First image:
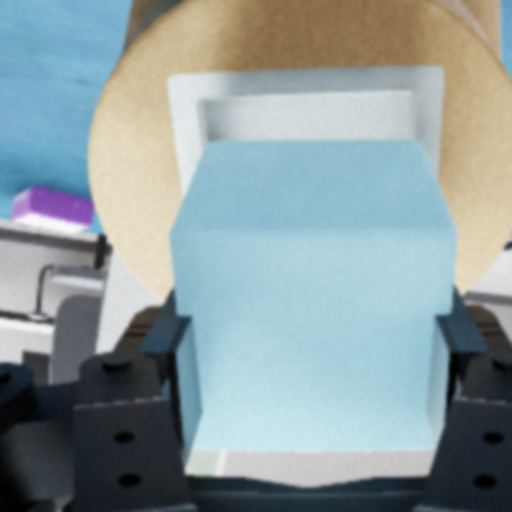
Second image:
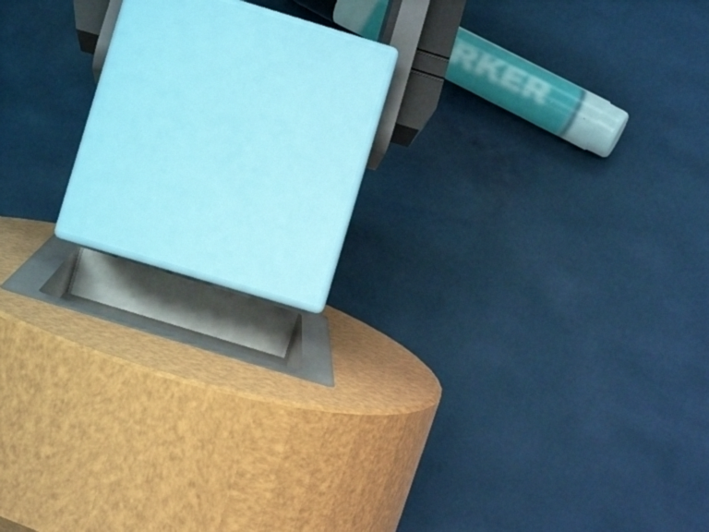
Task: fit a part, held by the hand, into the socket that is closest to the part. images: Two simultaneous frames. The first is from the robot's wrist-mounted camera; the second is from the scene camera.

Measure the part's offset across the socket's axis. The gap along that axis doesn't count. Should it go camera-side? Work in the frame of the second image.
No.
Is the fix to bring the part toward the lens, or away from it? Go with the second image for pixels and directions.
Away from the lens, 9 mm.
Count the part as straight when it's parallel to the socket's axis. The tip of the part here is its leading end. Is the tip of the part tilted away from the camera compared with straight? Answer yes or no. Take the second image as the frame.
no
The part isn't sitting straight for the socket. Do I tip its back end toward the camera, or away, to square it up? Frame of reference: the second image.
Toward
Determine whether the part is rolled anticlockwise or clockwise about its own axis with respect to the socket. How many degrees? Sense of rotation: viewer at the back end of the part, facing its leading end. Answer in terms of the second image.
1 degree clockwise
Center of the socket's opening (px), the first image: (309, 187)
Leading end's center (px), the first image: (314, 236)
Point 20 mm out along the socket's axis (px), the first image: (310, 235)
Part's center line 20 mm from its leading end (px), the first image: (314, 276)
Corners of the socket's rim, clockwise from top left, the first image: (195, 98), (416, 90), (408, 266), (217, 272)
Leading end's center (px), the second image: (193, 275)
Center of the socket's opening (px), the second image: (181, 303)
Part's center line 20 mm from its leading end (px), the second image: (222, 176)
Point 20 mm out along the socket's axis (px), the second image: (210, 209)
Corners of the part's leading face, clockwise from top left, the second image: (51, 236), (84, 240), (311, 307), (322, 315)
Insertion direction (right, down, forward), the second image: [-0.30, 0.94, 0.16]
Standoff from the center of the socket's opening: 8 mm
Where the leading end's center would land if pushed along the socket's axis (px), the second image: (181, 314)
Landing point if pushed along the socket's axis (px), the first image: (314, 217)
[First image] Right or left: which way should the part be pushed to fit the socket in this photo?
It should be pushed to the left.
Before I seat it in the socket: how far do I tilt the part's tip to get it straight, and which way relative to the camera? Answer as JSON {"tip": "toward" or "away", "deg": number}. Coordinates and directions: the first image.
{"tip": "toward", "deg": 10}
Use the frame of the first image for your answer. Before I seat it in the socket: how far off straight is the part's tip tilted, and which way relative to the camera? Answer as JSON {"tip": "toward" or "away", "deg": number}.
{"tip": "away", "deg": 10}
